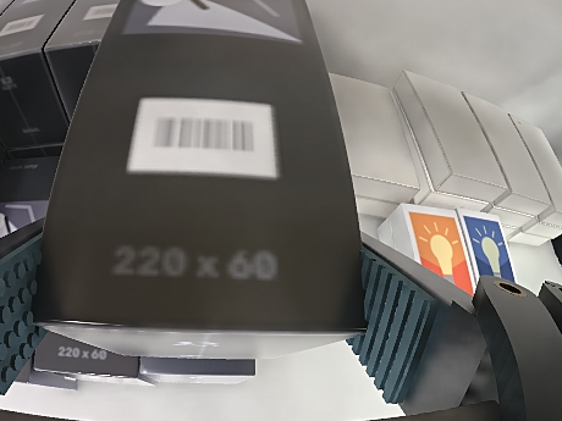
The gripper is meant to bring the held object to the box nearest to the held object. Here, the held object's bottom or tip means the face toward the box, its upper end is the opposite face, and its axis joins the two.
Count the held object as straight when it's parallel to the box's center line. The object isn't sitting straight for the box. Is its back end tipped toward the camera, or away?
Toward
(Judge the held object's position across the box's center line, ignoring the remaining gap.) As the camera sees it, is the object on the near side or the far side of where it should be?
the far side
